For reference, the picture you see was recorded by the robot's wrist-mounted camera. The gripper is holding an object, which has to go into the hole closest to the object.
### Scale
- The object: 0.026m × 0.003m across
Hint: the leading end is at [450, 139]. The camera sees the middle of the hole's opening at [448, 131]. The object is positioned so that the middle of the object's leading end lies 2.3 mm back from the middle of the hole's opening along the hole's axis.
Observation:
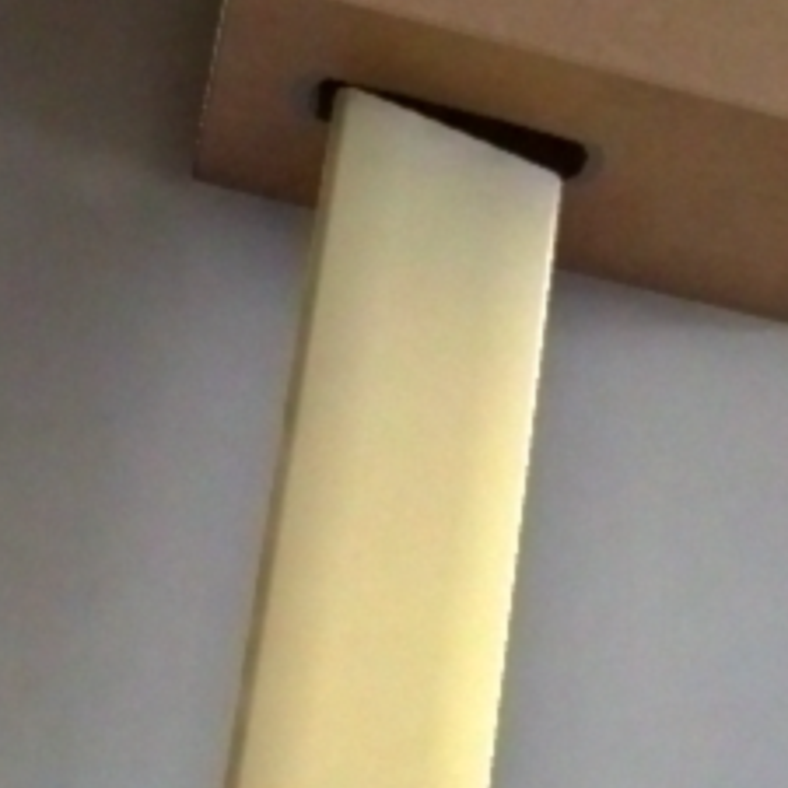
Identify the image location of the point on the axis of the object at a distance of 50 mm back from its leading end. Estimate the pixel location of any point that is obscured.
[389, 571]

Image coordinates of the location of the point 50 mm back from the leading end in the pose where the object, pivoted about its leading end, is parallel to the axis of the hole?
[390, 570]

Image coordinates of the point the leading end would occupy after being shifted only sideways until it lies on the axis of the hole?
[446, 149]

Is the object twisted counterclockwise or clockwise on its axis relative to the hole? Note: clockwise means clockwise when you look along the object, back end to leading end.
Clockwise

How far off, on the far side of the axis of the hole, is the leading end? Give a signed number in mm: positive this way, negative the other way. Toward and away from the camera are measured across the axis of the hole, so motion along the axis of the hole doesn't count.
-1.6

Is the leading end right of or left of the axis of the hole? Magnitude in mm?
Right, 0.3 mm

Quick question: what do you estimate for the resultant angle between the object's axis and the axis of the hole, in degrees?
0.1°
